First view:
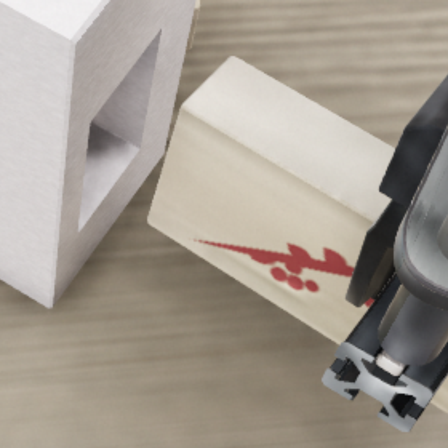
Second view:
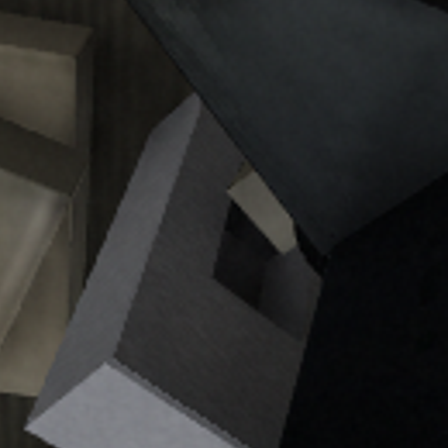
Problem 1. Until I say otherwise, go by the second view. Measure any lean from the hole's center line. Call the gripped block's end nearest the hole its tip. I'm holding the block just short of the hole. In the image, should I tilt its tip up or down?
Down
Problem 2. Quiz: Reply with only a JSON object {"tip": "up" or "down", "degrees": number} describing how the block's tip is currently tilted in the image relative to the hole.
{"tip": "up", "degrees": 4}
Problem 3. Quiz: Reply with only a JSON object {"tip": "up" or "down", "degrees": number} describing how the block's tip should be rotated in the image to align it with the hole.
{"tip": "down", "degrees": 4}
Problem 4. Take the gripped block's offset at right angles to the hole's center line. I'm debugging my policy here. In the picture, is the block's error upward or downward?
Upward
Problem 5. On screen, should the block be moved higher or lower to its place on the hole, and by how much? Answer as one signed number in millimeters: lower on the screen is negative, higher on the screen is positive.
-7.9 mm
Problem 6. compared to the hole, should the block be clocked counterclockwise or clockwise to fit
counterclockwise
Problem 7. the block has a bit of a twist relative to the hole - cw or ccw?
cw
